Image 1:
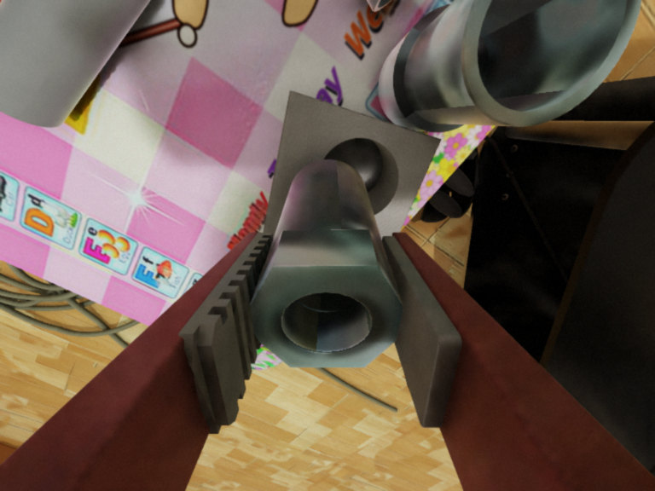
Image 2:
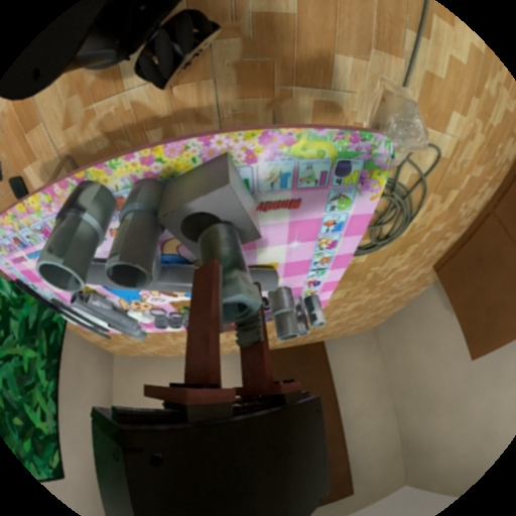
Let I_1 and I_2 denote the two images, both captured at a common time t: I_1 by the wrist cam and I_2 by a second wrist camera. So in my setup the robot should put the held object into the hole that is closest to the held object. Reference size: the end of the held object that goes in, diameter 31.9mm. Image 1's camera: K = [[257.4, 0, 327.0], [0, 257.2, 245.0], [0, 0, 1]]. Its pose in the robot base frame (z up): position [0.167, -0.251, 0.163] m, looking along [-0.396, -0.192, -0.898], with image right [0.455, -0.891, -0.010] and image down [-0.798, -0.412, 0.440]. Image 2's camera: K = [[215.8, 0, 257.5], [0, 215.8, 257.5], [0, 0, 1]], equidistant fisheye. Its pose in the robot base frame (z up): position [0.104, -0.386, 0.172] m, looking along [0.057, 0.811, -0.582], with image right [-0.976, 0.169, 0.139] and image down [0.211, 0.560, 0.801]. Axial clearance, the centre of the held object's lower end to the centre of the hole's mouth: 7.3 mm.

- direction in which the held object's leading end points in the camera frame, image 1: [0.01, -0.57, 0.82]
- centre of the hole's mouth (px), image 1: [357, 181]
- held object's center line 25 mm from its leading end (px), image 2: [223, 263]
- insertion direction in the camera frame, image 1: [0.01, -0.44, 0.90]
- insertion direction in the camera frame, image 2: [-0.14, -0.80, 0.58]
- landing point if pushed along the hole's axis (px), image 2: [218, 232]
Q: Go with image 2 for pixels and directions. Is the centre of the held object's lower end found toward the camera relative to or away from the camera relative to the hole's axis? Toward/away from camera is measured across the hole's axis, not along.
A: away
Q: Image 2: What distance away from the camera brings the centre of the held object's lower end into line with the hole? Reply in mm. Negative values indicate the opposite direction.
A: -4.9
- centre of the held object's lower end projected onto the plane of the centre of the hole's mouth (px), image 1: [328, 193]
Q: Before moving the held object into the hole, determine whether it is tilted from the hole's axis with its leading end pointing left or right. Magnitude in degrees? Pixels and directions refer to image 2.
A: left, 6°
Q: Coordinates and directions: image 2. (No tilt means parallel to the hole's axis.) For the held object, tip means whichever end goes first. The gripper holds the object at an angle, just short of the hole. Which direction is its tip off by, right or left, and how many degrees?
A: Left, 6 degrees
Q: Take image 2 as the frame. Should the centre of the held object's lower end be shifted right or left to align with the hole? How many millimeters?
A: left, 13.0 mm
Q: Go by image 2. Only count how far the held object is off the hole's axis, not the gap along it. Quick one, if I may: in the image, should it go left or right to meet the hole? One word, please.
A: left
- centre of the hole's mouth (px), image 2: [202, 228]
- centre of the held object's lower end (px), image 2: [218, 239]
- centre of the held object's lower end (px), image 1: [328, 198]
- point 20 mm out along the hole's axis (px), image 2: [201, 248]
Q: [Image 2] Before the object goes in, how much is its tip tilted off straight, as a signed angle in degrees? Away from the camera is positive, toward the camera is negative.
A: +6°
